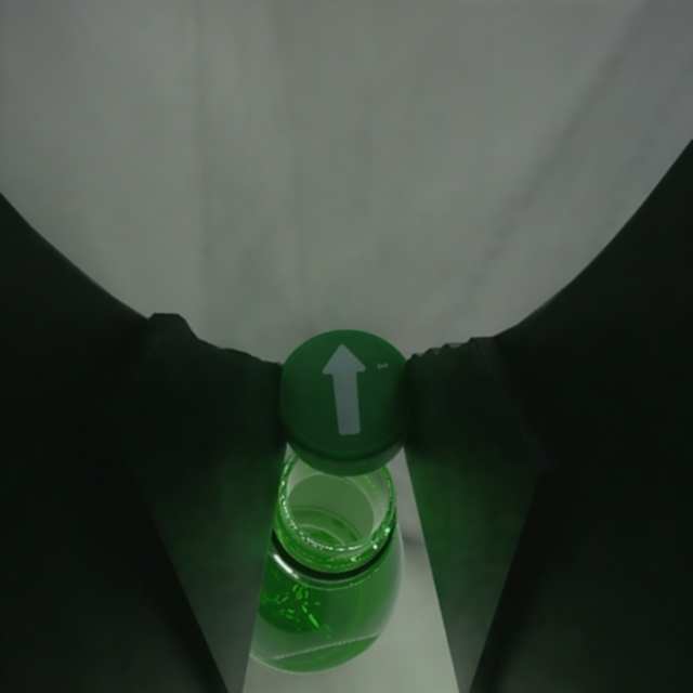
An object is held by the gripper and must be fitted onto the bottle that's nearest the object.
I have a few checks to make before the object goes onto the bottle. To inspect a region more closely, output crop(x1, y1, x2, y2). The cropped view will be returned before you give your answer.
crop(120, 210, 510, 600)
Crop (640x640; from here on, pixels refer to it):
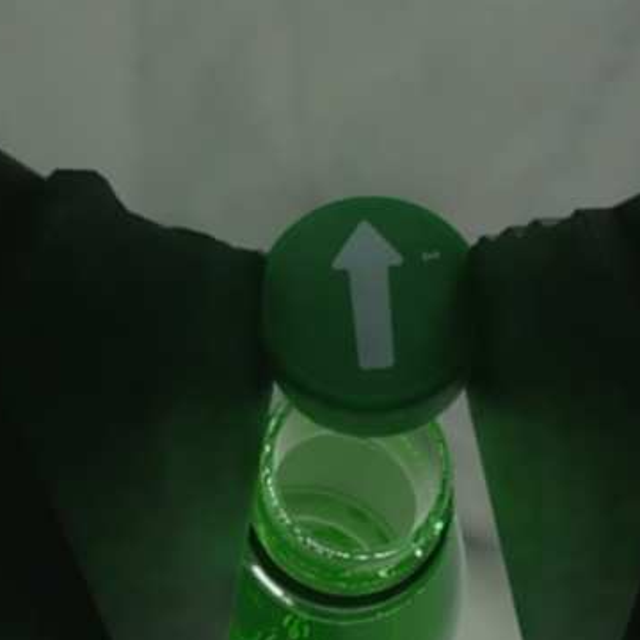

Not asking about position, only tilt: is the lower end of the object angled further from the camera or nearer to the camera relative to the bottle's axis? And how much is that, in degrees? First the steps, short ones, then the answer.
Lower end at [371, 329]
10 mm back along its center line: [370, 300]
If it were straight, that would be at [382, 292]
The difference has a component of 11.2 px nearer to the camera
At about 6.7 px/mm, that's 11.2 / 6.7 = 1.7 mm
Its top leans asin(1.7 / 10) = 10° that way, so its lower end points further from the camera
Answer: Further, 10°

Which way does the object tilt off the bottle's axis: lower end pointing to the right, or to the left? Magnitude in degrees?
Right, 6°

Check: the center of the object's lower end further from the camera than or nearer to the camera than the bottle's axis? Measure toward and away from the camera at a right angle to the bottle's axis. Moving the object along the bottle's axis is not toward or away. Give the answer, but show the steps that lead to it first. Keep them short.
Lower end at [371, 329], bottle at [358, 460]
Gap along the axis ≈ 3.6 mm
Pushed straight on, it lands at [368, 341]
Its miss has a component of 114.7 px further from the camera
Scale that way ≈ 6.89 px/mm
Offset = 114.7 / 6.89 = 16.6 mm
Answer: Further

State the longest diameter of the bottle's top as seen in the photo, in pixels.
196 px

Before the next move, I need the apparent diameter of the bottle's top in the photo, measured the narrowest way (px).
186 px

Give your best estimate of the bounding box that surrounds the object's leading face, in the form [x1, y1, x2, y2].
[264, 234, 480, 438]

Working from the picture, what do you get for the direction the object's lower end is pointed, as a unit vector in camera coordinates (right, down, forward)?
[0.01, 0.49, 0.87]

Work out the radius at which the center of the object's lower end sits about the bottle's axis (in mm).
17.1 mm
